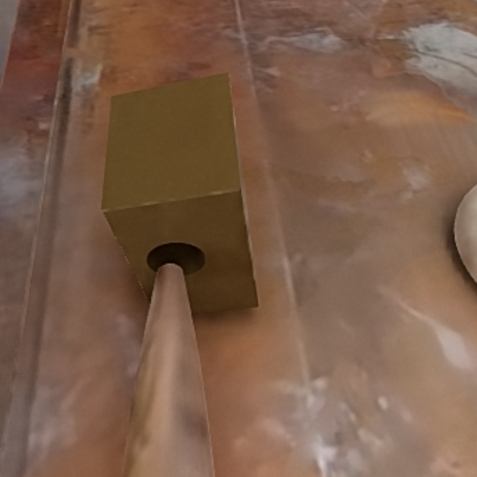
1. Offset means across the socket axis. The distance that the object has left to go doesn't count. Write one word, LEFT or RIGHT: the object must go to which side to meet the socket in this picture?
RIGHT

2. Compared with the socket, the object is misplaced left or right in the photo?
Left

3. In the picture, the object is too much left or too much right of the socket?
Too much left

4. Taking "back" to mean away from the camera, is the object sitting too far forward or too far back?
too far forward

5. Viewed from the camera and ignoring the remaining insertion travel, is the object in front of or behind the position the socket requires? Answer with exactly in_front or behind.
in_front
